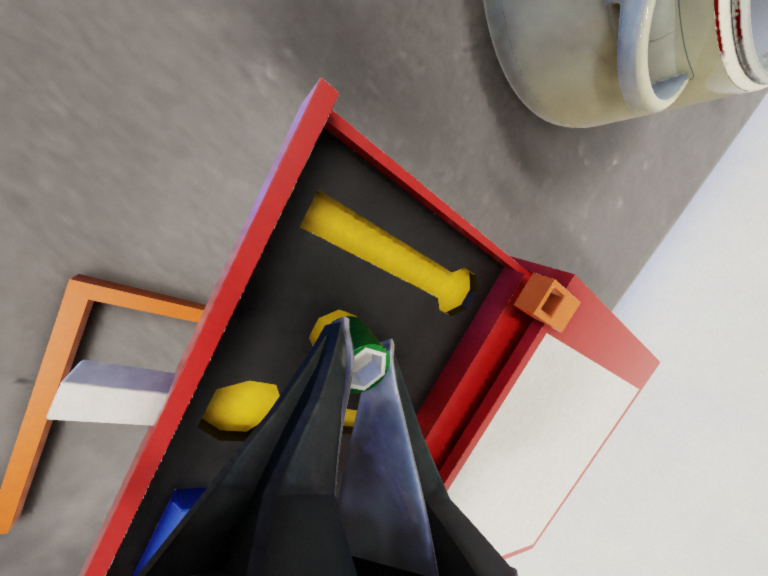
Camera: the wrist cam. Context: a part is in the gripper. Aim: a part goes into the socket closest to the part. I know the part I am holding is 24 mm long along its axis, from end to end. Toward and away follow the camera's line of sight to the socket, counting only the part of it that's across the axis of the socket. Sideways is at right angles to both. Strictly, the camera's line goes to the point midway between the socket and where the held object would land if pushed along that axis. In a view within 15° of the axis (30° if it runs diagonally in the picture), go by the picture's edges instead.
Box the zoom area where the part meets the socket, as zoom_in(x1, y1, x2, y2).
zoom_in(270, 270, 380, 380)
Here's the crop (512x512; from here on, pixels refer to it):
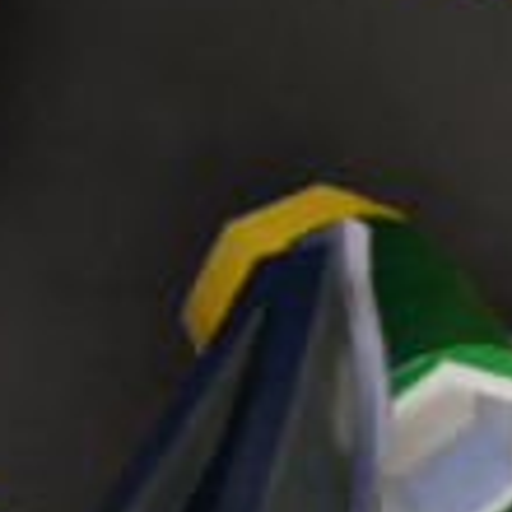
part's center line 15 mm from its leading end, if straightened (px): (399, 398)

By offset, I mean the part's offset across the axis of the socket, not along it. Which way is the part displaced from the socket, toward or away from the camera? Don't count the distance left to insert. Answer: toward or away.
toward
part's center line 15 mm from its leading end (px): (402, 402)

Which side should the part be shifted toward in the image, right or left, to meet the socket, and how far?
Left, 2.3 mm

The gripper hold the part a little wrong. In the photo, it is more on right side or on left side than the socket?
Right side
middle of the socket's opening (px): (309, 299)
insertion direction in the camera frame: [-0.44, -0.33, 0.83]
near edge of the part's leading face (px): (297, 234)
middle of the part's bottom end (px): (346, 314)
